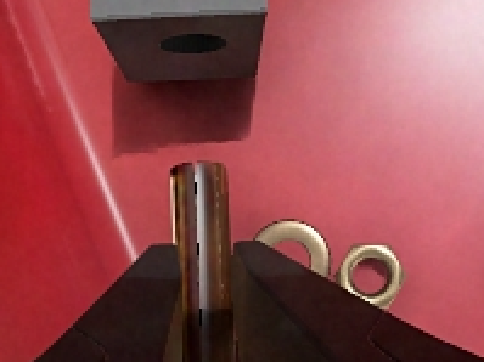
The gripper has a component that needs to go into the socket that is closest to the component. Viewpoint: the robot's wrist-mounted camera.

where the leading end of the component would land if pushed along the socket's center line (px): (194, 47)
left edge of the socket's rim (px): (158, 45)
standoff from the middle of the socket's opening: 20.3 mm
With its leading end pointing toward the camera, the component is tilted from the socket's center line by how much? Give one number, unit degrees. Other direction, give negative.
-7
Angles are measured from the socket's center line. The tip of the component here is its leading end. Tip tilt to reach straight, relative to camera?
7° toward the camera.
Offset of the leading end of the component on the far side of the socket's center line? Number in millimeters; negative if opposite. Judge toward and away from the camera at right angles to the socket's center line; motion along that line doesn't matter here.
2.1
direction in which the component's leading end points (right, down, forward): [-0.02, -0.96, 0.28]
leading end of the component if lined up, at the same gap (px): (197, 166)
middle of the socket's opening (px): (193, 44)
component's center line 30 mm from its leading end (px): (205, 353)
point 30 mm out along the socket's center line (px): (198, 226)
